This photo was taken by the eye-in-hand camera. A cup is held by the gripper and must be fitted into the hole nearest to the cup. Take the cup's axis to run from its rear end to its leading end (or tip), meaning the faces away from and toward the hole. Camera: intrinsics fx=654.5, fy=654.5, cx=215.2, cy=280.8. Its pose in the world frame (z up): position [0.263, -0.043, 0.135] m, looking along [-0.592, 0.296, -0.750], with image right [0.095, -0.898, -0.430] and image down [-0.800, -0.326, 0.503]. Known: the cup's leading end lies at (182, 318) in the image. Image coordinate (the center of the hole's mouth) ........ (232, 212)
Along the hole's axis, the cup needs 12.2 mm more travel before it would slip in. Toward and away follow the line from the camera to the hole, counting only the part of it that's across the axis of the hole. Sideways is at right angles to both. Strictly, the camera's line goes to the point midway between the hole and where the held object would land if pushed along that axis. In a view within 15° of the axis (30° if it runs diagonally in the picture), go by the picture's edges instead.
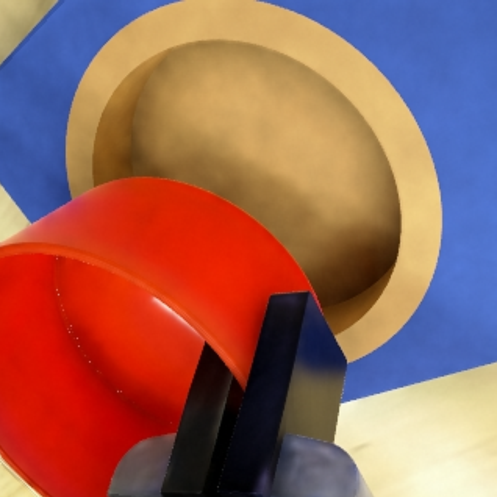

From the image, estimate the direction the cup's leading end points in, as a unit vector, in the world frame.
[-0.01, 0.00, -1.00]
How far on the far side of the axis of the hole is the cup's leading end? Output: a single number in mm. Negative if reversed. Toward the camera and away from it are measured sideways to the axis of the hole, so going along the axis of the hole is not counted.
+22.5
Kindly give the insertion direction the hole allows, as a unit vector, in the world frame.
[0.00, 0.00, -1.00]
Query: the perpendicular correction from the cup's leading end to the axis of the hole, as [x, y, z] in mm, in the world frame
[23.3, -4.2, 0.0]
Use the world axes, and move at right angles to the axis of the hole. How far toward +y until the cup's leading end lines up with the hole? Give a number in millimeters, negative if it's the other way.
-4.2
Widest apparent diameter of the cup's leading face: 307 px
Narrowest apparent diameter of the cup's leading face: 220 px
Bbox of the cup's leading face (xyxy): [57, 175, 329, 436]
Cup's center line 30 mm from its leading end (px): (109, 401)
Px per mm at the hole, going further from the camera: 3.7
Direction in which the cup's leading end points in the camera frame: [0.43, -0.49, 0.76]
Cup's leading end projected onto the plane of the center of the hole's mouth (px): (206, 290)
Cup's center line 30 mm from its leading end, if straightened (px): (109, 403)
